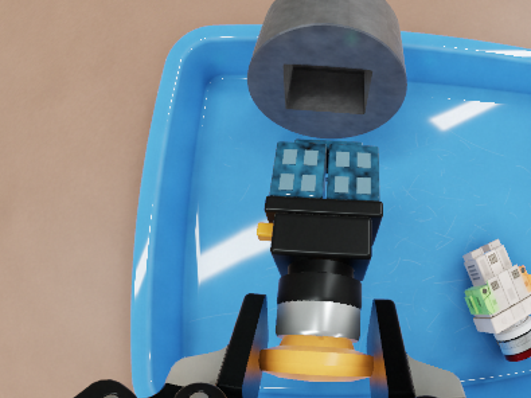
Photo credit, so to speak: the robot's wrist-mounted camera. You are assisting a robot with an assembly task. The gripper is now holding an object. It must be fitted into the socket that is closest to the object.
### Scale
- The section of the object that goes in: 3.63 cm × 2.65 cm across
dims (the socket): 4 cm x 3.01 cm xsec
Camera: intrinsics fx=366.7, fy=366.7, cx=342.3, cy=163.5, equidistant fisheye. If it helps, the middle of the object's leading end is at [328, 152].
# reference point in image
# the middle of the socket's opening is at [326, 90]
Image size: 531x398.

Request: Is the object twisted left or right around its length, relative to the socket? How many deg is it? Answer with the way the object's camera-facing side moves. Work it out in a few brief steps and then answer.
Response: Across its leading end, its midline runs from [296, 151] to [360, 154]
Matched to the socket, that would run from [296, 150] to [360, 154]
So it's rolled about 2° left
Final answer: Left, 2°
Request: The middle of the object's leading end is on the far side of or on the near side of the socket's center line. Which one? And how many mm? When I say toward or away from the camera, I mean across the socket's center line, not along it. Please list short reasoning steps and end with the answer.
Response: Leading end at [328, 152], socket at [326, 90]
Gap along the axis ≈ 43.7 mm
Pushed straight in, it lands at [333, 73]
Its miss has a component of 17.3 px to the near side
Scale that way ≈ 1.57 px/mm
Offset = 17.3 / 1.57 = 11.0 mm
Final answer: Near side, 11.0 mm
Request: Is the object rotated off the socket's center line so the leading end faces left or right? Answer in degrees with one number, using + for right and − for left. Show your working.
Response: Leading end at [328, 152]
50 mm back along its center line: [320, 285]
If it were straight, that would be at [320, 284]
The difference has a component of 0.2 px right
At about 3.24 px/mm, that's 0.2 / 3.24 = 0.1 mm
Its back end leans asin(0.1 / 50) = 0° that way
Final answer: 0
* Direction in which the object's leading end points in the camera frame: [0.03, -0.84, 0.55]
